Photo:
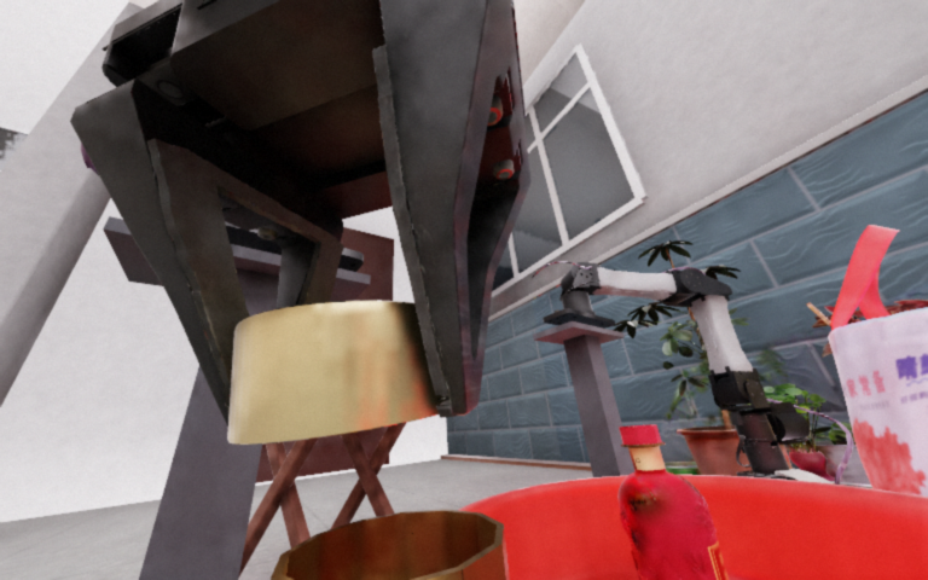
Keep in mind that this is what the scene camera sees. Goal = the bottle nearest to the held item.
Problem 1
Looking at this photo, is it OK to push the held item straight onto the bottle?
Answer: No. Tilt the held item's top 4 deg to the right and 7 deg away from the viewer, pivoting on its leading end. Move the held item 9.1 mm to the right and 5.3 mm toward the viewer. Then push it straight on.
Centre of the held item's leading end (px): [357, 419]
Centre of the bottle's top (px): [397, 537]
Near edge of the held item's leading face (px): [348, 434]
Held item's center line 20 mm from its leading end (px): [355, 334]
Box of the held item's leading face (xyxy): [227, 403, 458, 446]
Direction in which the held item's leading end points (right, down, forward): [0.12, 0.95, -0.28]
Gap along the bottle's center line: 22.0 mm
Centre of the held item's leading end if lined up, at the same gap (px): [398, 415]
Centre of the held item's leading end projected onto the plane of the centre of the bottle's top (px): [349, 537]
